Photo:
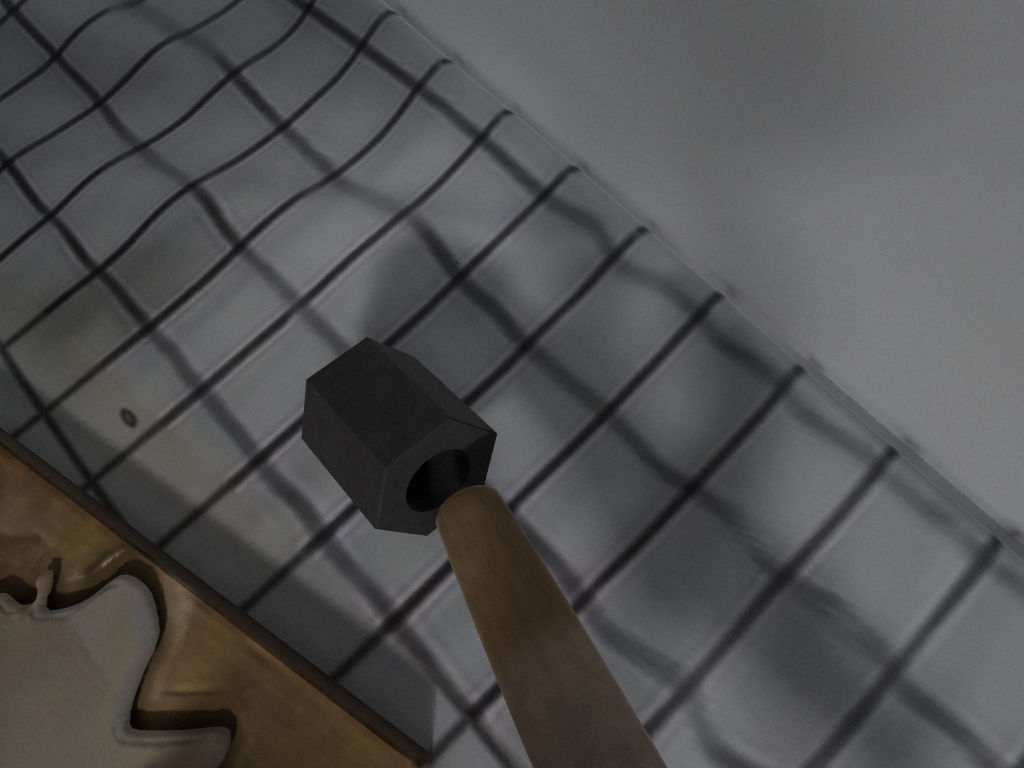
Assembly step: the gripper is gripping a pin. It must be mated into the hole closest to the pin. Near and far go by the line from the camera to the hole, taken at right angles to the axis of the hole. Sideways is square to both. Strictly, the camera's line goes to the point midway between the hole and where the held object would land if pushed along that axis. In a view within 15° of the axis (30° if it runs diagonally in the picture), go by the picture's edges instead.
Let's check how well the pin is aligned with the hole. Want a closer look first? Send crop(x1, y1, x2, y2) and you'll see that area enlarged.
crop(400, 370, 770, 740)
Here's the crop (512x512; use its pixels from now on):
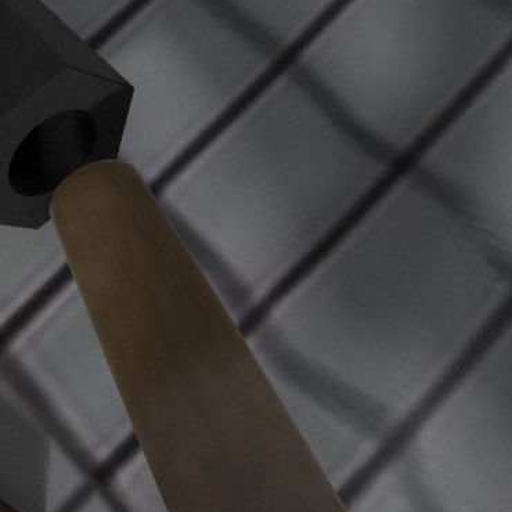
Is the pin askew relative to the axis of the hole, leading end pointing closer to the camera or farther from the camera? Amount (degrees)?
closer, 2.4 degrees
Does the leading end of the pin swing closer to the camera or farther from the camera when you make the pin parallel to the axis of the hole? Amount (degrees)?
farther, 2.4 degrees
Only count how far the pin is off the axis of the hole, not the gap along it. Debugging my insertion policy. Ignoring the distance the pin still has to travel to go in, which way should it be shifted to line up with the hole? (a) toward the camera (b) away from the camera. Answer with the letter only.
b
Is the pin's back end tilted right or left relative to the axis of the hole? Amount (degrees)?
left, 14.7 degrees
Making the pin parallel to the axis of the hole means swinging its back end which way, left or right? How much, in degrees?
right, 14.7 degrees
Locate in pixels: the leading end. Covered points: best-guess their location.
(88, 181)
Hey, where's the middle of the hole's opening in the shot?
(53, 153)
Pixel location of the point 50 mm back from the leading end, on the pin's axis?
(210, 424)
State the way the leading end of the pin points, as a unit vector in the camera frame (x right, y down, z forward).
[-0.43, -0.70, 0.57]
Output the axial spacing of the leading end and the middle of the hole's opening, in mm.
11.7 mm
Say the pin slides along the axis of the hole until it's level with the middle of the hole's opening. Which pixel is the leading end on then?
(53, 144)
